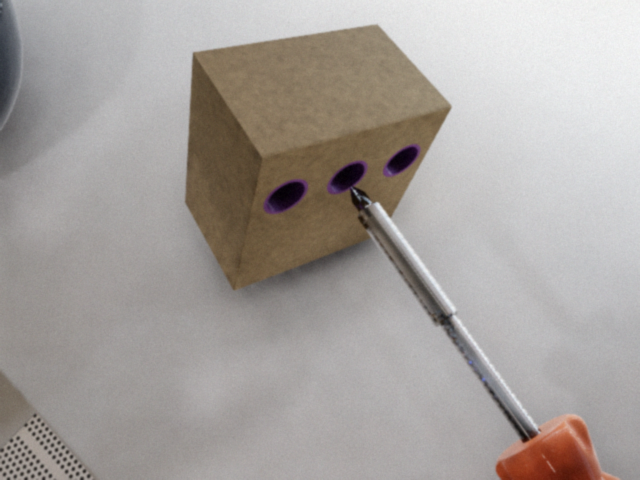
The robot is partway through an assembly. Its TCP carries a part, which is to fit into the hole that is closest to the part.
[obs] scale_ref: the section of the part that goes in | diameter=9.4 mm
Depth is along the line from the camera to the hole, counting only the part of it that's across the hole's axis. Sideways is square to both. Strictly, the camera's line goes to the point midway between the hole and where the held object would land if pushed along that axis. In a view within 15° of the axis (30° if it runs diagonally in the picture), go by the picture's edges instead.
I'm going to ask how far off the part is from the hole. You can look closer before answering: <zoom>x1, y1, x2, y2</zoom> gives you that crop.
<zoom>290, 120, 410, 240</zoom>
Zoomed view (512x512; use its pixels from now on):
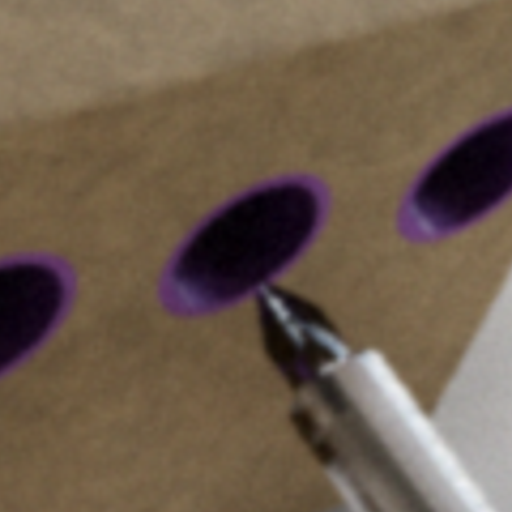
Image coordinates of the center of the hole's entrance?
[245, 246]
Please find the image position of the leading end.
[261, 286]
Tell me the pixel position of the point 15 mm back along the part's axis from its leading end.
[357, 419]
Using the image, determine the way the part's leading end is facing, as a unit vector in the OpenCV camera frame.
[-0.52, -0.78, 0.34]
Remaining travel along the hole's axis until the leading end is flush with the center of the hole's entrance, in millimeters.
2.8 mm
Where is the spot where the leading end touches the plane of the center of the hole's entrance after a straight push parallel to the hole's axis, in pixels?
[244, 263]
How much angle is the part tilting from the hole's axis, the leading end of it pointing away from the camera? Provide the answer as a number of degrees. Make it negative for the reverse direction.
-4
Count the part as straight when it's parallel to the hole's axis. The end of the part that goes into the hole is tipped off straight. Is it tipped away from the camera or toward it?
toward
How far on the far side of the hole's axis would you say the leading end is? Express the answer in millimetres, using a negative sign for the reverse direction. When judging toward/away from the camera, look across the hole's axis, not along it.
2.3
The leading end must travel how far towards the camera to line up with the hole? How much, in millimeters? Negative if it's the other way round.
2.3
